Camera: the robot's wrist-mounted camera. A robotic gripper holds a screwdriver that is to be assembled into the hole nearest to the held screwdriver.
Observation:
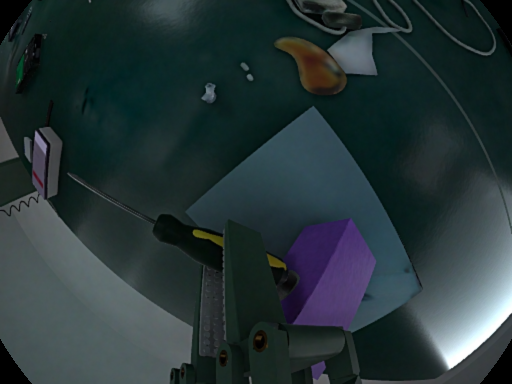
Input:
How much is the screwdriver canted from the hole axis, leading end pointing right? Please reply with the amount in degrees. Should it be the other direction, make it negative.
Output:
22

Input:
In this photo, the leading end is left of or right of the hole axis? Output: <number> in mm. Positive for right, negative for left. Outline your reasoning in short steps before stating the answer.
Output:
Leading end at [283, 275], hole at [280, 285]
Gap along the axis ≈ 7.6 mm
Pushed straight in, it lands at [289, 281]
Its miss has a component of 9.3 px right
Scale that way ≈ 1.35 px/mm
Offset = 9.3 / 1.35 = 6.9 mm
So: 6.9

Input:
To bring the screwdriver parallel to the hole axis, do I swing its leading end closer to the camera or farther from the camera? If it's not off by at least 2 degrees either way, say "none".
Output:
Closer

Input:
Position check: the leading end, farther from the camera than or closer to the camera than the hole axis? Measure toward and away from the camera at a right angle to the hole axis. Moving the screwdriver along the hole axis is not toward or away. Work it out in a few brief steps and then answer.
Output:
Leading end at [283, 275], hole at [280, 285]
Gap along the axis ≈ 7.6 mm
Pushed straight in, it lands at [289, 281]
Its miss has a component of 2.8 px closer to the camera
Scale that way ≈ 0.74 px/mm
Offset = 2.8 / 0.74 = 3.8 mm
So: Closer
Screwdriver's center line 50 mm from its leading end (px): [221, 252]
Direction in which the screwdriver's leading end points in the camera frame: [0.81, 0.46, 0.36]
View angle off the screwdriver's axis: 52 degrees
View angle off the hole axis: 56 degrees
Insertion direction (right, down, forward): [0.63, 0.76, 0.16]
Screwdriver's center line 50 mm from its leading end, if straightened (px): [237, 225]
